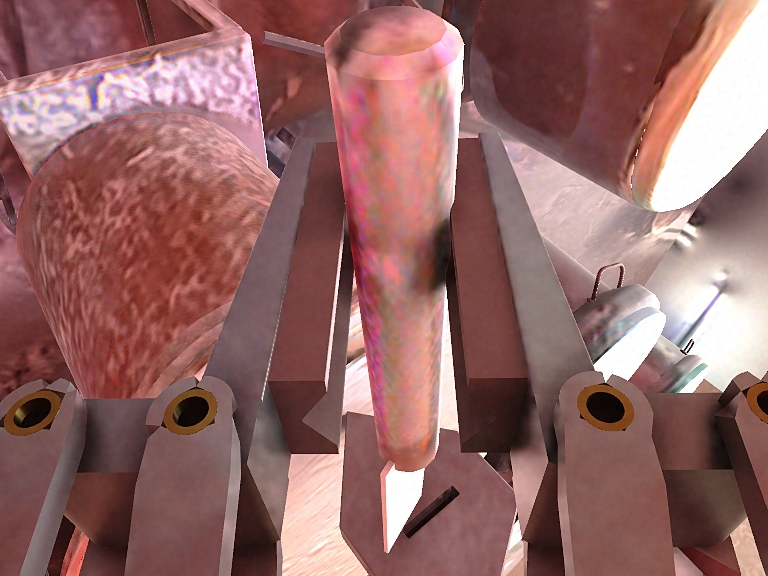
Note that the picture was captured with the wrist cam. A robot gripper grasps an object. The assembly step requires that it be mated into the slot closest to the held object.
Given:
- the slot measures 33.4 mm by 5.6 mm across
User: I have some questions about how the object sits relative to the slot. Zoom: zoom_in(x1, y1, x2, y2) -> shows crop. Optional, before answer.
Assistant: zoom_in(280, 356, 500, 576)
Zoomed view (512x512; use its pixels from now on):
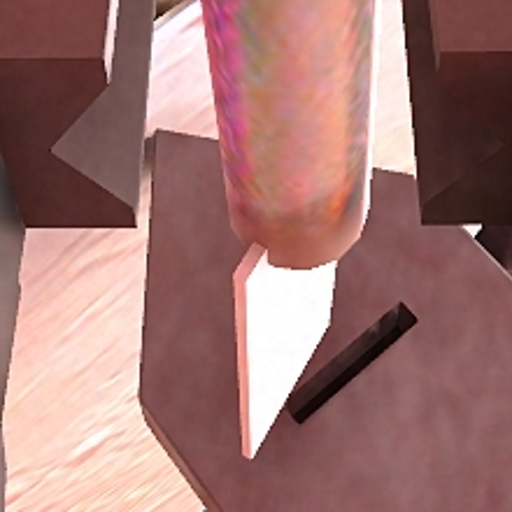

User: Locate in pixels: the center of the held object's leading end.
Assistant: [287, 386]

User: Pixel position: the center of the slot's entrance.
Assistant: [351, 361]

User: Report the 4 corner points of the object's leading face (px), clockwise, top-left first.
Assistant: [320, 318], [329, 323], [251, 460], [242, 454]

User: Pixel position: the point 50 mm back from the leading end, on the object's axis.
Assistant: [286, 296]

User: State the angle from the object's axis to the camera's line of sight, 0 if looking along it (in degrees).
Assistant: 16.0 degrees

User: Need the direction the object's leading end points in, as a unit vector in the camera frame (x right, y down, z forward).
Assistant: [0.03, 0.63, 0.78]

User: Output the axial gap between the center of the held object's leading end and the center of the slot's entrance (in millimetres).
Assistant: 13.5 mm

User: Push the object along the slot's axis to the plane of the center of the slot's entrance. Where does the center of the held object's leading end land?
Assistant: [287, 407]

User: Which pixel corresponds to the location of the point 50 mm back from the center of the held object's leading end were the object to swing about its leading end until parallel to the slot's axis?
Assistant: [285, 291]

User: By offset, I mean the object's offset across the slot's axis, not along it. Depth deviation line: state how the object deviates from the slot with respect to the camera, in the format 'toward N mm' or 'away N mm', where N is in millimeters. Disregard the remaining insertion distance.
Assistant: toward 10.3 mm

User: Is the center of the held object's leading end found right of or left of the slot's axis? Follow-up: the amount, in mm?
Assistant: left, 12.7 mm

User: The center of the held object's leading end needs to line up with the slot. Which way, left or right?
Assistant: right

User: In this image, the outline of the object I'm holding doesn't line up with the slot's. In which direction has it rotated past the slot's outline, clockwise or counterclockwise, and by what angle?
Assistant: Counterclockwise, 19.4°.

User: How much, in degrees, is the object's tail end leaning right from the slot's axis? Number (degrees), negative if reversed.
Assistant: +0.2

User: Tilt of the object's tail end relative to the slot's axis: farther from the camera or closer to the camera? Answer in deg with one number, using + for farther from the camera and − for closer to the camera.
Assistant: -0.8
